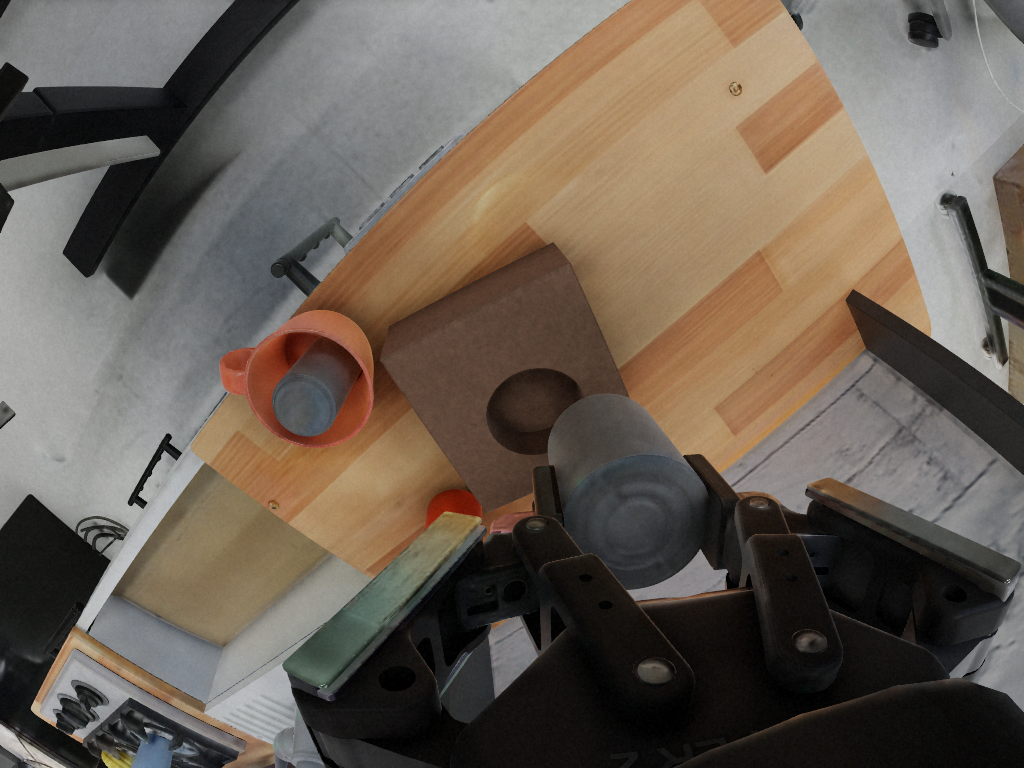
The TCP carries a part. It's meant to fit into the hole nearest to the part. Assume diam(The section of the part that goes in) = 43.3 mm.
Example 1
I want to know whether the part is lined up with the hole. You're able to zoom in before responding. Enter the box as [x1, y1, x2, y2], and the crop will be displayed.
[380, 200, 790, 610]
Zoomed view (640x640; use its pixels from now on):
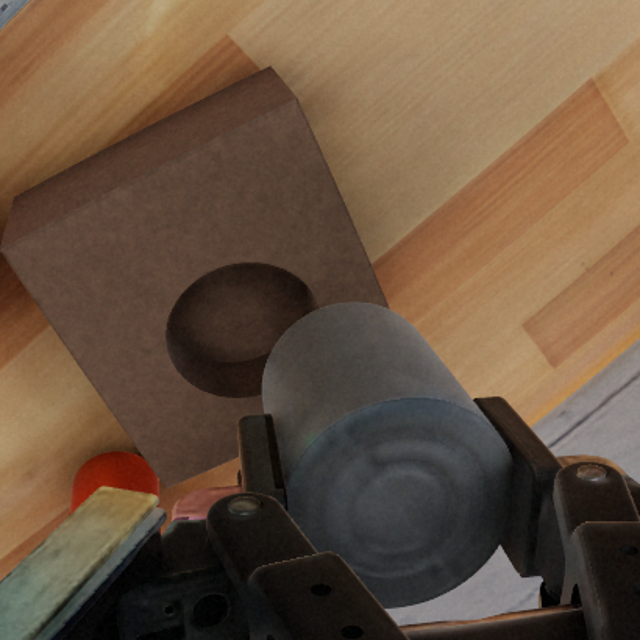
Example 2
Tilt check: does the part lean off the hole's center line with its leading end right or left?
Right
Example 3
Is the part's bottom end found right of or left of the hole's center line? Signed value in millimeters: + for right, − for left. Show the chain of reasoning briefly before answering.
Leading end at [349, 386], hole at [244, 333]
Gap along the axis ≈ 38.4 mm
Pushed straight in, it lands at [315, 309]
Its miss has a component of 74.4 px right
Scale that way ≈ 3.53 px/mm
Offset = 74.4 / 3.53 = 21.1 mm
=> 21.1
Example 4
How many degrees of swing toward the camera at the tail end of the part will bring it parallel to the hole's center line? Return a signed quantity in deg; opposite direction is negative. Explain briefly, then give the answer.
If it were straight, the part would be seen about 38° from end-on
It's seen about 23° from end-on
Its tail end leans 38 - 23 = 15° toward the camera, so its leading end points away from the camera
=> -15
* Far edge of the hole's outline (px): [268, 392]
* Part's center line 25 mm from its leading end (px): [366, 427]
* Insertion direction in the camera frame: [-0.11, -0.46, 0.88]
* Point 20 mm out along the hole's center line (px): [255, 372]
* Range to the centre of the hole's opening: 23.4 cm
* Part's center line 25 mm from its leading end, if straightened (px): [377, 450]
